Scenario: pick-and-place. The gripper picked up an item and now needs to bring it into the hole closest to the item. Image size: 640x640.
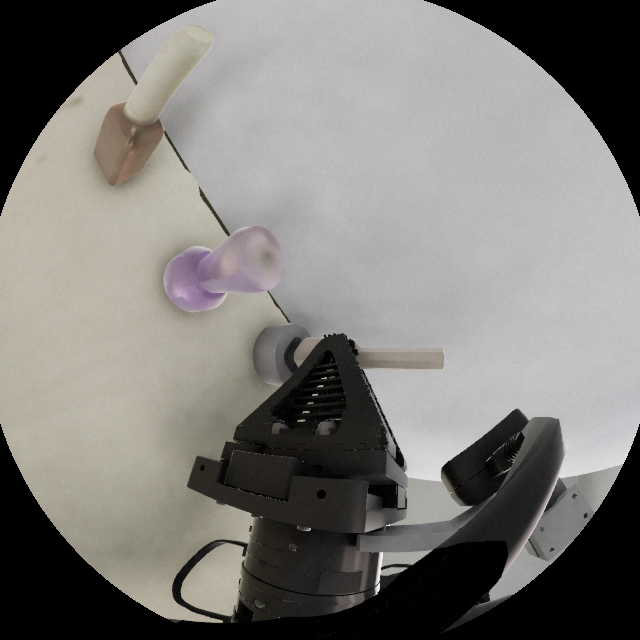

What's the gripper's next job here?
Move the item 2.8 mm nearer to the camera. Then push it straight in.

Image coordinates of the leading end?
(303, 356)

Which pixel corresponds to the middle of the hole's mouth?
(296, 356)

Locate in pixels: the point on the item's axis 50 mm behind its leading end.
(373, 358)

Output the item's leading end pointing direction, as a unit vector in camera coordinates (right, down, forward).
[-0.84, 0.05, 0.55]

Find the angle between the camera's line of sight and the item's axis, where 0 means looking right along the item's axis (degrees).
53°

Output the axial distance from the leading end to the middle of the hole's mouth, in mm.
3.9 mm

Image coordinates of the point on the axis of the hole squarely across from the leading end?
(301, 356)

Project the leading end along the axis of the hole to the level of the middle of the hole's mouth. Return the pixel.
(299, 355)
